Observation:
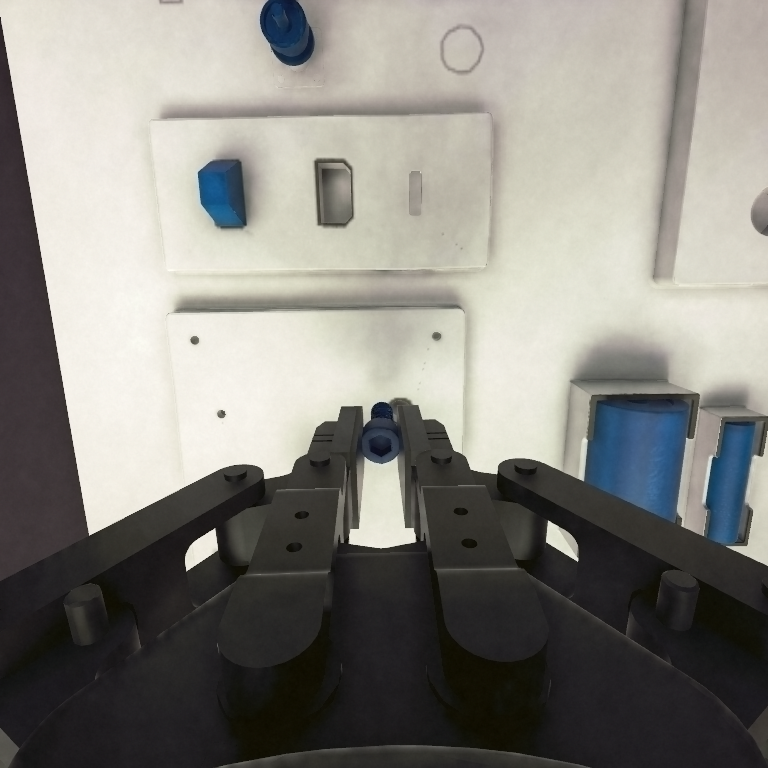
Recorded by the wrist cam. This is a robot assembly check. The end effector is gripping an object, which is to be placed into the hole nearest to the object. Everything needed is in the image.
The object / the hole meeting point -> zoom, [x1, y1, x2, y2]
[340, 360, 440, 460]
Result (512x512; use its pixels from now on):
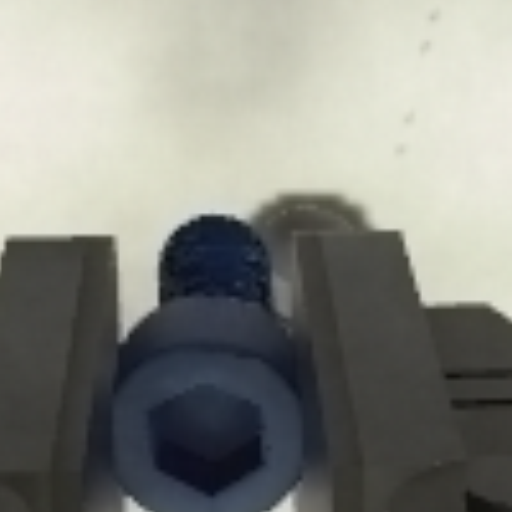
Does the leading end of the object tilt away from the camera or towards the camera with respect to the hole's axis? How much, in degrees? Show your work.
Leading end at (214, 263)
20 mm back along its center line: (210, 381)
If it were straight, that would be at (210, 356)
The difference has a component of 25.5 px away from the camera
At about 15.1 px/mm, that's 25.5 / 15.1 = 1.7 mm
Its tail end leans asin(1.7 / 20) = 5° that way, so its leading end points towards the camera
=> 5° towards
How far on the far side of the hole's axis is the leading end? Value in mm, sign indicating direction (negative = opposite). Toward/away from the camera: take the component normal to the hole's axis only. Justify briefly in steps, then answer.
Leading end at (214, 263), hole at (311, 268)
Gap along the axis ≈ 11.4 mm
Pushed straight in, it lands at (216, 219)
Its miss has a component of 50.6 px towards the camera
Scale that way ≈ 12.8 px/mm
Offset = 50.6 / 12.8 = 4.0 mm
=> -4.0
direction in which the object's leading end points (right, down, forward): [0.01, -0.32, 0.95]
